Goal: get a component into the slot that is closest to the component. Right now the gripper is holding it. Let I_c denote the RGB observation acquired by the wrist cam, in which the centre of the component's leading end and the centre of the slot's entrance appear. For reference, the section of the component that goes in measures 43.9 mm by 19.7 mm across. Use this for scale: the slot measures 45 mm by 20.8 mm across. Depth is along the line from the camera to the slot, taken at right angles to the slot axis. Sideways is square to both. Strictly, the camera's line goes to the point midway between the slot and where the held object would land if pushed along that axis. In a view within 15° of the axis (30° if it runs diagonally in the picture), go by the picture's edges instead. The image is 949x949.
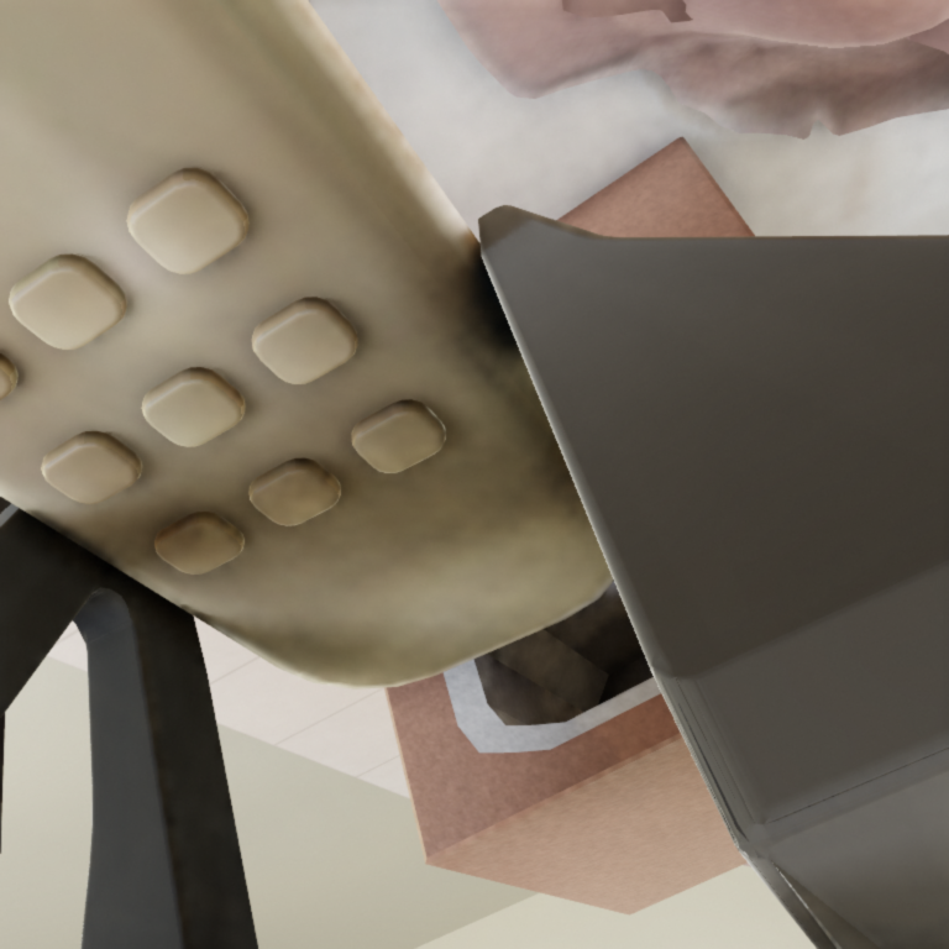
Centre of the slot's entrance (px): (634, 593)
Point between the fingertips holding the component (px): (310, 382)
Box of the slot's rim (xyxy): [469, 458, 822, 725]
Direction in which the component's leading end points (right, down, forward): [0.52, 0.55, 0.66]
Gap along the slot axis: 12 mm
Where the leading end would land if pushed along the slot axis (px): (546, 637)
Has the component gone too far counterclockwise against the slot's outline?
No
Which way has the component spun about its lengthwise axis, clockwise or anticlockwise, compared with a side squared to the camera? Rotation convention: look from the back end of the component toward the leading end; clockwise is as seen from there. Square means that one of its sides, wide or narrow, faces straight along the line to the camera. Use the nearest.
Clockwise
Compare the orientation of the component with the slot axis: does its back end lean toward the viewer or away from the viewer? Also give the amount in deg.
Away, 7 degrees
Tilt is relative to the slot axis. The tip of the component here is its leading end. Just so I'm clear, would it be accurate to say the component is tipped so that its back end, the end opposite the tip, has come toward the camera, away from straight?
No
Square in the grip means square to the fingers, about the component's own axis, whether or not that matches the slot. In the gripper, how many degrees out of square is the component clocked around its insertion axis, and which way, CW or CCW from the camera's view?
6° CW
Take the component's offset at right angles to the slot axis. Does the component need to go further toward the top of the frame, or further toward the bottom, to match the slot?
Further toward the top
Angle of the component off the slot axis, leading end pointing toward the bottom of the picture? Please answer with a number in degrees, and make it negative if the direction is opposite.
5
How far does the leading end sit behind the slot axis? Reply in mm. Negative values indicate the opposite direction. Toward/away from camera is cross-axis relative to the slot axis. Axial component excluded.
6
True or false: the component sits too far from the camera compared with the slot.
True
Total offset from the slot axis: 12 mm
